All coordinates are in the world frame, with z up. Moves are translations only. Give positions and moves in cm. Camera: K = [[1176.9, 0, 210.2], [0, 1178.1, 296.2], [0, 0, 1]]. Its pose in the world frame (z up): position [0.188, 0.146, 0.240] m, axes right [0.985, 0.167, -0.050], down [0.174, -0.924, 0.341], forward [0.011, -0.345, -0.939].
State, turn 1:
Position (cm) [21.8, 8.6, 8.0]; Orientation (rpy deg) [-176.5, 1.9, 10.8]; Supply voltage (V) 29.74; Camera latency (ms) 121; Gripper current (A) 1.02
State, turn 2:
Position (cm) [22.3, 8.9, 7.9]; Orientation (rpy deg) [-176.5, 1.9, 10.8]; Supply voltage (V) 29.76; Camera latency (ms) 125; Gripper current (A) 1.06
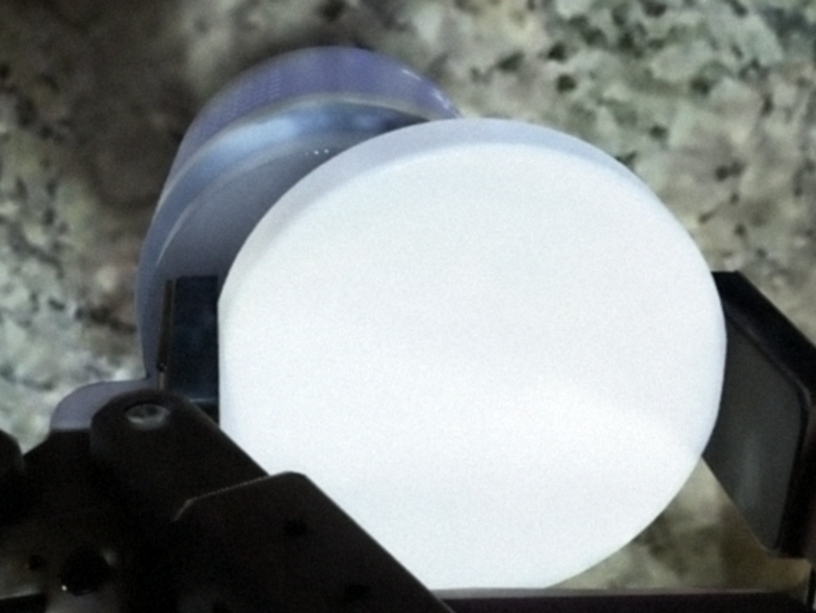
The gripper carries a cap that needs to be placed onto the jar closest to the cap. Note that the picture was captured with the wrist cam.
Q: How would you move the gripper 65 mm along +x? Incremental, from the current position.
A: [6.5, 0.0, 0.0]
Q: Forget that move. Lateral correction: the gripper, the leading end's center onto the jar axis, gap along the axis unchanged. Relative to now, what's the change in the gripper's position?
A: [-1.4, -0.5, 0.0]
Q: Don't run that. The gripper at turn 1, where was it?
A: [21.8, 8.6, 8.0]
